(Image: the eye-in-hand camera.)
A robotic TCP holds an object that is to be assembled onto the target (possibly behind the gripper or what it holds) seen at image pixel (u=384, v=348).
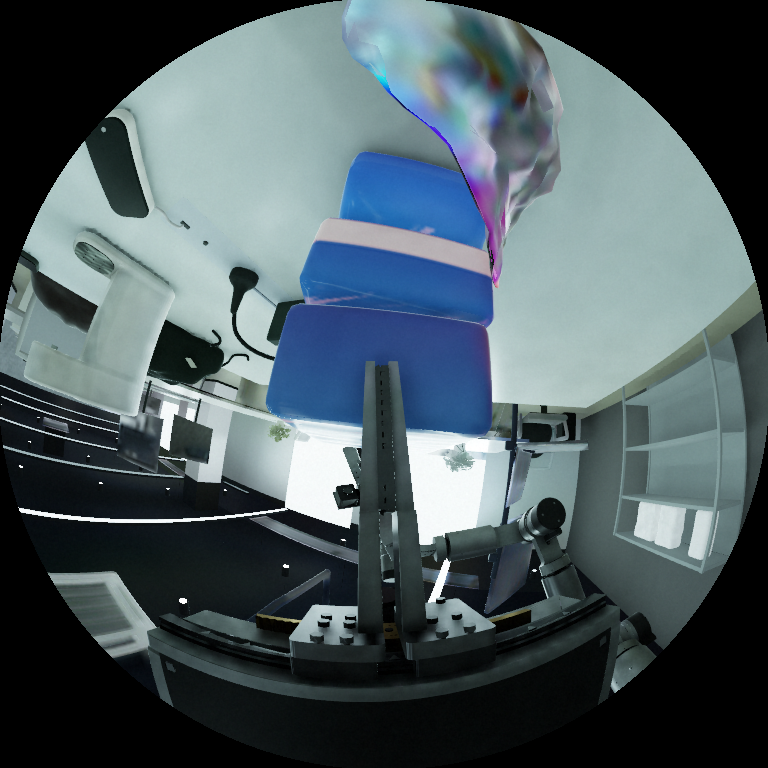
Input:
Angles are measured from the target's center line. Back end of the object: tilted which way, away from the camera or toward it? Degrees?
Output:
Toward the camera, 4°
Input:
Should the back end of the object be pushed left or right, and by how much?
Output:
Left, 3°
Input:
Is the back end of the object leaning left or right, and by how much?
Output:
Right, 3°
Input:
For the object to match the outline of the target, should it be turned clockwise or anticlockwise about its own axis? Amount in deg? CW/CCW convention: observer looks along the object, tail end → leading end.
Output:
clockwise, 4°
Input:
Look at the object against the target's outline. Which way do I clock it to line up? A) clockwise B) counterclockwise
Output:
A
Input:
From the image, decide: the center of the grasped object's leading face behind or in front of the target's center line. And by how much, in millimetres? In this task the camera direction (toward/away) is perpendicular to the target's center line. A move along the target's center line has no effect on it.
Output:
in front, 1 mm
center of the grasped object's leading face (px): (383, 362)
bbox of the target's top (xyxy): [305, 289, 487, 381]
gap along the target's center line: 11 mm
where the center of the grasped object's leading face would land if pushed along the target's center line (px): (385, 348)
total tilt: 5°
